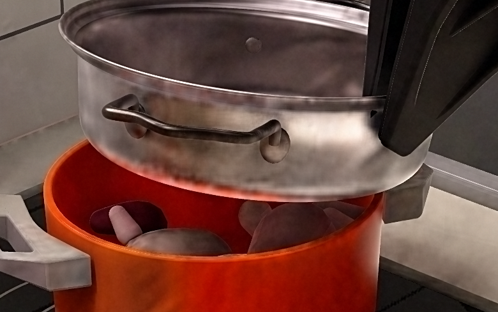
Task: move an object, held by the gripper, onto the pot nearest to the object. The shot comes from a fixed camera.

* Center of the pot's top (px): (214,180)
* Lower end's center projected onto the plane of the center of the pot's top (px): (250,182)
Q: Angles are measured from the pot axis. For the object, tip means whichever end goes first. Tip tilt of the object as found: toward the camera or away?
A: As found, the tip is tilted 7° toward the camera.
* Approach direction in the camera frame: [0.00, 0.91, 0.41]
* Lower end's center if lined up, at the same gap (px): (213,150)
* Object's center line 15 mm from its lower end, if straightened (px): (250,95)
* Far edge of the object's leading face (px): (246,106)
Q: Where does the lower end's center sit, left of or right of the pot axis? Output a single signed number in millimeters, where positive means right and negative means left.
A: 8.9
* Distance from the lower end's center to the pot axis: 9.0 mm
